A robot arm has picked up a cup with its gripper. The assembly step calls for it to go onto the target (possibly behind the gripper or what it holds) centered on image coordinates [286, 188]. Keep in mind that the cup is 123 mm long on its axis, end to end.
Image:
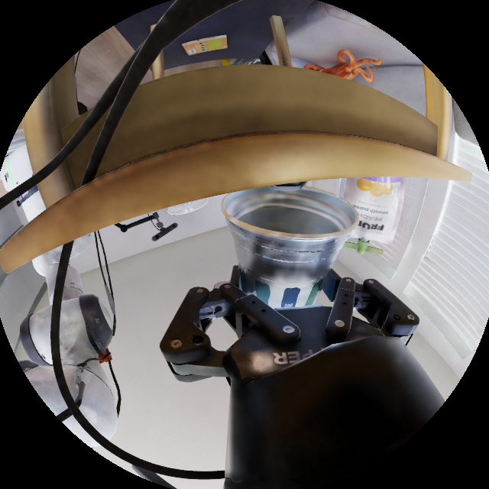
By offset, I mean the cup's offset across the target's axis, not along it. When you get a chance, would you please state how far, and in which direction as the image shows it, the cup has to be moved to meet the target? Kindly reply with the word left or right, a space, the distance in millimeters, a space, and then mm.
left 3 mm

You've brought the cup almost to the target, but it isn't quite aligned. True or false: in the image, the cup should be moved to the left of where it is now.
True

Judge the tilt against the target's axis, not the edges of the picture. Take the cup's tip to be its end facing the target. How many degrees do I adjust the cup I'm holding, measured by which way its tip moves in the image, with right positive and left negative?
-5°

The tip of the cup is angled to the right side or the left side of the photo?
It is angled to the right side.

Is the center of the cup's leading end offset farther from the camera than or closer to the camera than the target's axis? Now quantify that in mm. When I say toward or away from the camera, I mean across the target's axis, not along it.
Unclear from this view: probably between 5 mm closer and 5 mm farther. I'd look again from closer, or from another side.

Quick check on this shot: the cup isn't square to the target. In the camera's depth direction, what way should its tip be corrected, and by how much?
Toward the camera, 2°

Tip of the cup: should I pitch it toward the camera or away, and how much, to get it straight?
Toward, 2°

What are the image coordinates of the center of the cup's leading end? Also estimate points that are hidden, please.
(290, 199)

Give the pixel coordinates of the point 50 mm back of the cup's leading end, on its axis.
(284, 257)

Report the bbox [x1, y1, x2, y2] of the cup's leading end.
[220, 182, 359, 236]

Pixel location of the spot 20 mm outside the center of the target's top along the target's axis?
(287, 214)

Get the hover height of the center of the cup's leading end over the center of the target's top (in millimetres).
7 mm

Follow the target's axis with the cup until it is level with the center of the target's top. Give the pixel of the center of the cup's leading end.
(290, 189)

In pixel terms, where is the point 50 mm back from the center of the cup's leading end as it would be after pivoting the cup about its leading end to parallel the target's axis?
(289, 256)

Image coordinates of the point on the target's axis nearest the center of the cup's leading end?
(287, 198)
